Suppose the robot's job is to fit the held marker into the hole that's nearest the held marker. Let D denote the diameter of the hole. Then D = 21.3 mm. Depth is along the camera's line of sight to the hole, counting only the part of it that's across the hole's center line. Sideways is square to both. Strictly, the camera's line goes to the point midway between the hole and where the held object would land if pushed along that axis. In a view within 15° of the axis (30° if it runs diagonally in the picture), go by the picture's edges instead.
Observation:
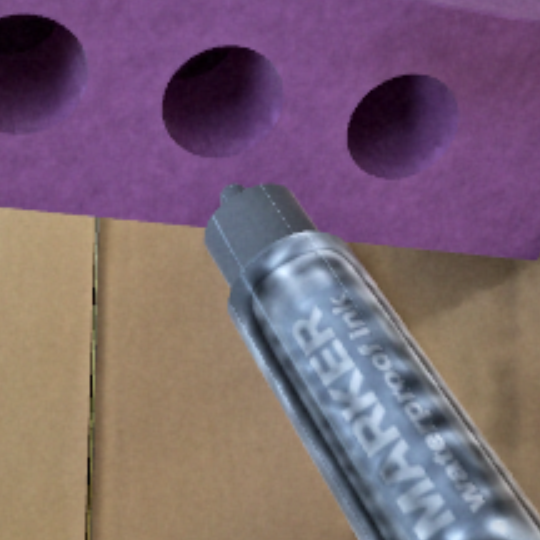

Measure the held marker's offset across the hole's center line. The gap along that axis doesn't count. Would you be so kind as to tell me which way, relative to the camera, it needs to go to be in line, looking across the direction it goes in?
Away from the camera
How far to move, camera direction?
3 mm away from the camera.
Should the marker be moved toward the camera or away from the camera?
away from the camera
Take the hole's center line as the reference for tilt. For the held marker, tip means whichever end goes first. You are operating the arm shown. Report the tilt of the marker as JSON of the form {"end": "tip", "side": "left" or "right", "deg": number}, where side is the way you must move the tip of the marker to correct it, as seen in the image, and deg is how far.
{"end": "tip", "side": "right", "deg": 6}
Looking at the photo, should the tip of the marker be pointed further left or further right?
It should be pointed further right.
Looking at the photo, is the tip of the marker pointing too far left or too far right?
It's pointing too far left.
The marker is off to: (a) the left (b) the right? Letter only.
a
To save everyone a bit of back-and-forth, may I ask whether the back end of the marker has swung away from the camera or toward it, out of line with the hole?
Away
